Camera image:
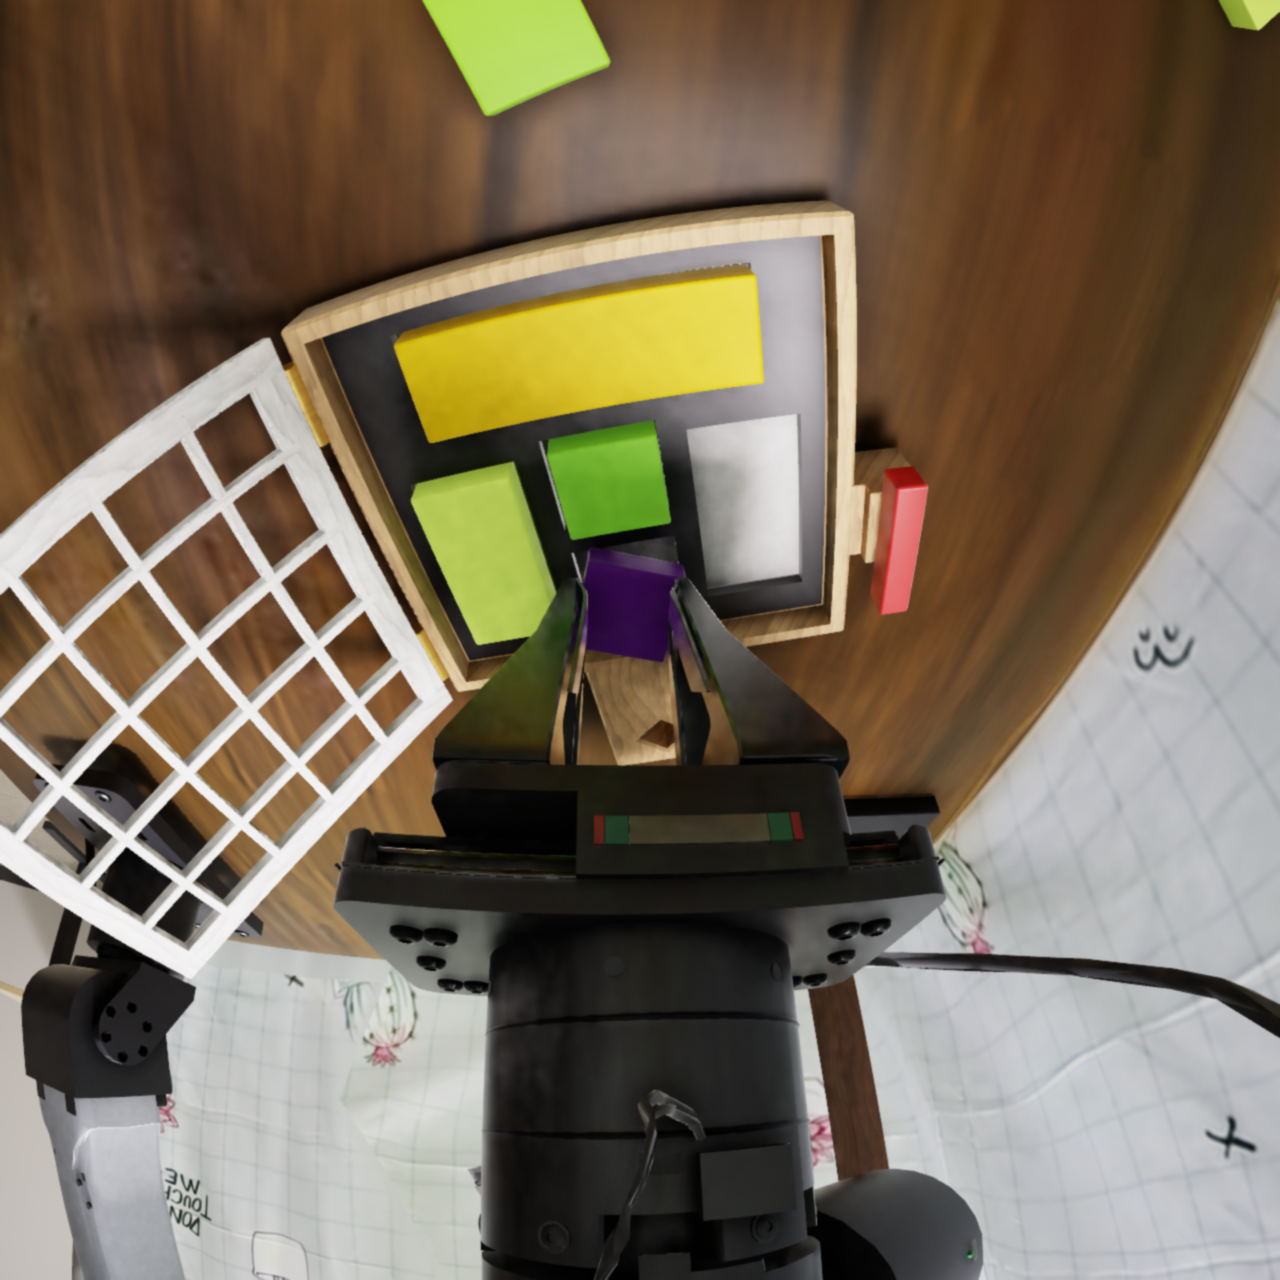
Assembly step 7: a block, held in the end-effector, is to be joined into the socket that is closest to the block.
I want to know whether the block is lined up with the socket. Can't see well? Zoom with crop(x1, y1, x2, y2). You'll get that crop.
crop(480, 440, 730, 690)
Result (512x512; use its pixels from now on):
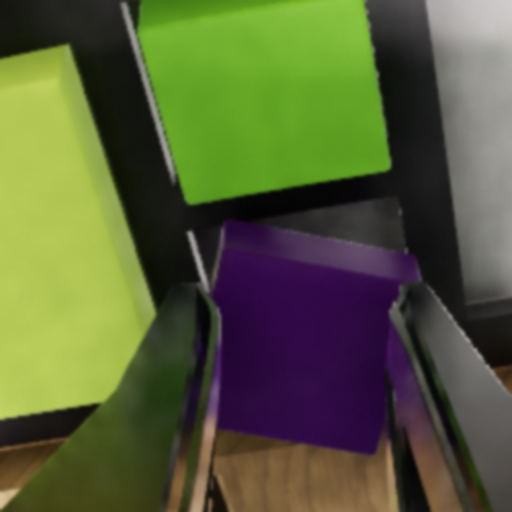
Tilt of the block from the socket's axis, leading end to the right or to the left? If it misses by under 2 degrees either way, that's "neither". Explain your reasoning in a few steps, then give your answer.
Leading end at (300,321)
10 mm back along its center line: (302,354)
If it were straight, that would be at (304,370)
The difference has a component of 0.4 px to the left
At about 7.35 px/mm, that's 0.4 / 7.35 = 0.1 mm
Its back end leans asin(0.1 / 10) = 1° that way, so its leading end points to the right
So: neither
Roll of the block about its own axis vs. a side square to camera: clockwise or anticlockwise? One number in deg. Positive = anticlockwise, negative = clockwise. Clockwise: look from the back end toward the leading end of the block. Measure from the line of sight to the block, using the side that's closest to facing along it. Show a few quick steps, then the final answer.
Across its leading end, its midline runs from (206,304) to (393,338)
Square to the camera, that would run from (205,327) to (396,315)
So it's rolled about 15° clockwise
So: -15
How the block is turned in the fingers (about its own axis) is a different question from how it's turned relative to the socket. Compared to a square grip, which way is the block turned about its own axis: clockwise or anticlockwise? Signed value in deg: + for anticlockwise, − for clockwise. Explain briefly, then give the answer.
Across its leading end, its midline runs from (206,304) to (393,338)
Square in the fingers, that would run from (204,319) to (395,323)
So it's rolled about 10° clockwise
So: -10
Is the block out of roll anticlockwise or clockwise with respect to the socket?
clockwise
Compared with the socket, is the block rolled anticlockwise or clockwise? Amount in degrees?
23 degrees clockwise
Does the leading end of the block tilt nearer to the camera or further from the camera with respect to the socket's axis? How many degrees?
15 degrees further
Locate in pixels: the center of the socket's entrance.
(309,292)
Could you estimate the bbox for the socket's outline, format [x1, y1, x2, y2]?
[186, 194, 423, 380]
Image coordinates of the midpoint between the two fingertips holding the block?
(304,330)
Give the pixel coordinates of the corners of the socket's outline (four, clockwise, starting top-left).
(186,231), (398,194), (423,348), (230,380)
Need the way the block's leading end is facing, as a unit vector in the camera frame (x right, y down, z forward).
[-0.04, -0.51, 0.86]
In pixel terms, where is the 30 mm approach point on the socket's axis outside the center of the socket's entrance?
(323,444)
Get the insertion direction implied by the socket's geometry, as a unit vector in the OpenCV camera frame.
[-0.07, -0.72, 0.69]
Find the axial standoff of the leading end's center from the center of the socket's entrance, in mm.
5.8
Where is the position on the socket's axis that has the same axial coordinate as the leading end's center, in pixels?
(312,319)
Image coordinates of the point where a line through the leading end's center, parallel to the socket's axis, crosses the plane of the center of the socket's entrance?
(298,294)
